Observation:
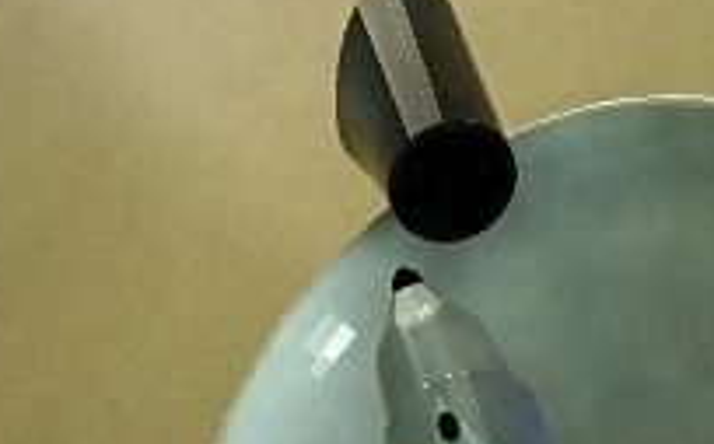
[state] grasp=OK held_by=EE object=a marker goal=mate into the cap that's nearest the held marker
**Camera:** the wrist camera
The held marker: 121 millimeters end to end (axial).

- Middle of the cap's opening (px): (453, 184)
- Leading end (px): (399, 263)
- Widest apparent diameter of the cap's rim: 117 px
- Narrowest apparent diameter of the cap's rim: 102 px
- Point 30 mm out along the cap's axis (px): (522, 345)
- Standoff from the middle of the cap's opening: 20.3 mm
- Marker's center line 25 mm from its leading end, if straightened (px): (457, 429)
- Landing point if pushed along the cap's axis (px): (362, 156)
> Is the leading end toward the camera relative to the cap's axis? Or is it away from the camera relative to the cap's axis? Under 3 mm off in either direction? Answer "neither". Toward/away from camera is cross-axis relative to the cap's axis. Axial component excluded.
Toward
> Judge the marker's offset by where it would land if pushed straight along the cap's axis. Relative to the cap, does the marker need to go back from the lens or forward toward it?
Back from the lens, 7.6 mm.
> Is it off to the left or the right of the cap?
left
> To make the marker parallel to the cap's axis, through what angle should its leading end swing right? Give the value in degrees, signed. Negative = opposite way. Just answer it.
1
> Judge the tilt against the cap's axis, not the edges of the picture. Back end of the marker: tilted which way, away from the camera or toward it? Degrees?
Away from the camera, 4°
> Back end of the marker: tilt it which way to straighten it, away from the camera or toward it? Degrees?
Toward the camera, 4°
